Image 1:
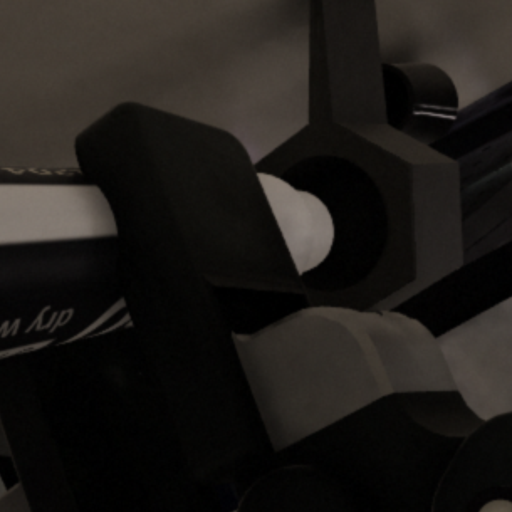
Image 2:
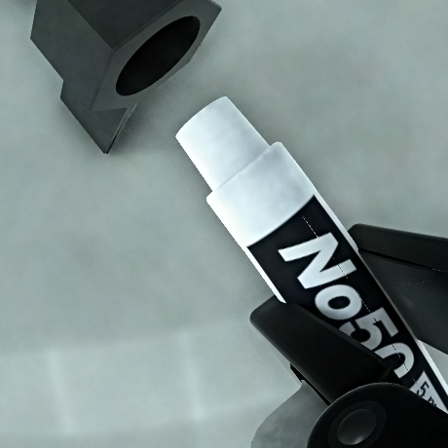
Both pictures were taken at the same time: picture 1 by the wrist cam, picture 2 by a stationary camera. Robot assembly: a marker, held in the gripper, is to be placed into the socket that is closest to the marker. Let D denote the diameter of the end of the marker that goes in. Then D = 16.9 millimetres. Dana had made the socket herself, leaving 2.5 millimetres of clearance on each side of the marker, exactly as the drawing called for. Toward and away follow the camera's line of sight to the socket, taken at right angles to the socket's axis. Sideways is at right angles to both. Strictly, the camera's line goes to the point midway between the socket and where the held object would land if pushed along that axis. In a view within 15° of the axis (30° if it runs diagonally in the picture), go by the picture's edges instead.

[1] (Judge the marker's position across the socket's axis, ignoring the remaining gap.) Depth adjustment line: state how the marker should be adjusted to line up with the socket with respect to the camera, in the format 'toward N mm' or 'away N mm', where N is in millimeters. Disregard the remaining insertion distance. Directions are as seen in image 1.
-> away 3 mm
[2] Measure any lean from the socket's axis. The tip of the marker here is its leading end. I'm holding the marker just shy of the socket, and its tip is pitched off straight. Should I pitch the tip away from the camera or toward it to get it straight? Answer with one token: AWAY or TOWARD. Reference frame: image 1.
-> TOWARD
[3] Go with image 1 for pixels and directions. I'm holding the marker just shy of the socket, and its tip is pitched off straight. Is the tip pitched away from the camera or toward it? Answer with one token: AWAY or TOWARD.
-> AWAY
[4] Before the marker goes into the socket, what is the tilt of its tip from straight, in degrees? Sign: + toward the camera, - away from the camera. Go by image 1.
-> -3°
